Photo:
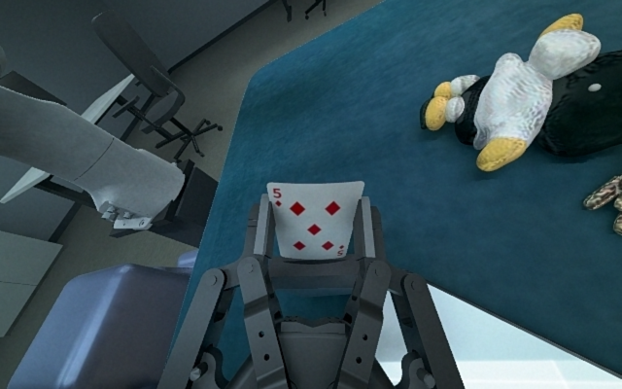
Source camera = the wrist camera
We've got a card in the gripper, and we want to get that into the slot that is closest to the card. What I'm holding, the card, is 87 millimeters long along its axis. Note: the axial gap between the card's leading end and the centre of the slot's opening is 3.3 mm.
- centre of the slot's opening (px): (315, 262)
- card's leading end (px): (313, 258)
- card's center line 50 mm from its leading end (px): (314, 222)
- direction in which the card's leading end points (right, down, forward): [-0.01, 0.70, 0.71]
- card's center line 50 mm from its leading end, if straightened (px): (309, 223)
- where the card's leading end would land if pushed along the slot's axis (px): (313, 259)
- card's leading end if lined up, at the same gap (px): (314, 260)

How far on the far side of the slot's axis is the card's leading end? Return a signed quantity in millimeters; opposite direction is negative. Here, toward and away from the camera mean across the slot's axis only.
+2
